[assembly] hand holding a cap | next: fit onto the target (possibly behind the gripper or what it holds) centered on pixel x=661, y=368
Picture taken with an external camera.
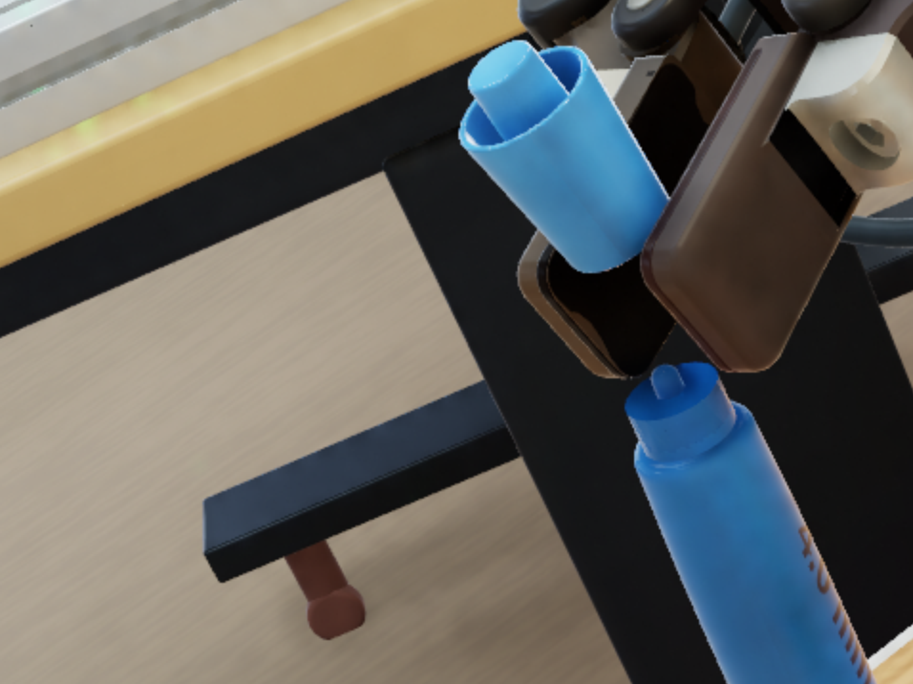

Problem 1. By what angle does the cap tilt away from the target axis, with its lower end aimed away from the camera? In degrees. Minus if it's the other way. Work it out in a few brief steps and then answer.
If it were straight, the cap would be seen about 66° from end-on
It's seen about 61° from end-on
Its rear end leans 66 - 61 = 5° towards the camera, so its lower end points away from the camera
So: 5
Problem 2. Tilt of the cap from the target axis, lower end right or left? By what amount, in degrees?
11° right
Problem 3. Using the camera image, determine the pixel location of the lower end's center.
[620, 231]
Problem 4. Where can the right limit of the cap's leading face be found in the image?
[671, 198]
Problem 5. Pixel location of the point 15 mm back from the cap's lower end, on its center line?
[554, 141]
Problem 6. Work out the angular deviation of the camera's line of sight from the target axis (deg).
63
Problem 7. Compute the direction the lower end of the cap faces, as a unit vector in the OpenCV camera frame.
[0.54, 0.68, 0.50]
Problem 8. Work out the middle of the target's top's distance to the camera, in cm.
35.4 cm
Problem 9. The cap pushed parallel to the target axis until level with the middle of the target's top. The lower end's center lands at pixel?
[678, 361]
